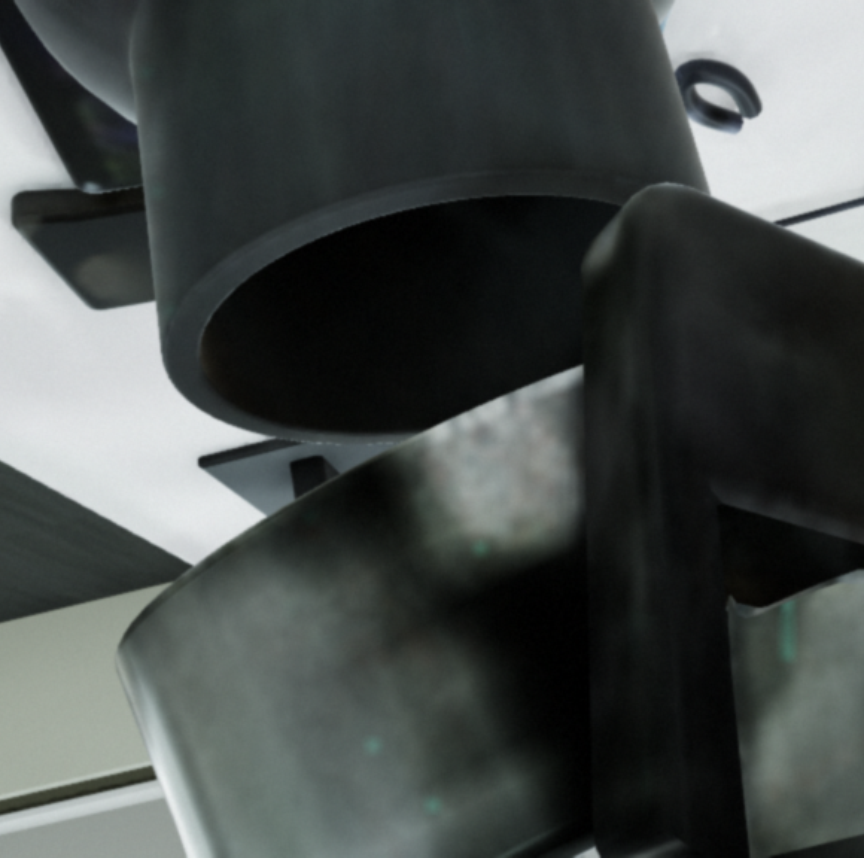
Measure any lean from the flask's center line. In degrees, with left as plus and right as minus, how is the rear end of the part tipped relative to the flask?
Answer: -14°

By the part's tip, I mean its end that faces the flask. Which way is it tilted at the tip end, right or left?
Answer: left

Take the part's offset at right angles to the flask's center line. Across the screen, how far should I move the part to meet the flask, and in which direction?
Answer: 1.3 mm to the right

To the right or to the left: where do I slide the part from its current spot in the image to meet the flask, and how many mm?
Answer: To the right, 1.3 mm

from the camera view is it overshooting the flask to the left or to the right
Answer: to the left

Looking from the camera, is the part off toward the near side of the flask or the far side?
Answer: Near side

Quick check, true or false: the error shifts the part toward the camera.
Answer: True

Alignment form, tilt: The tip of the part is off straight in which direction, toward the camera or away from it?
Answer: The tip is off straight by 6° toward the camera.

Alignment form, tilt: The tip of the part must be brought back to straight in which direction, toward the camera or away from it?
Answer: The tip must be brought back 6° away from the camera.
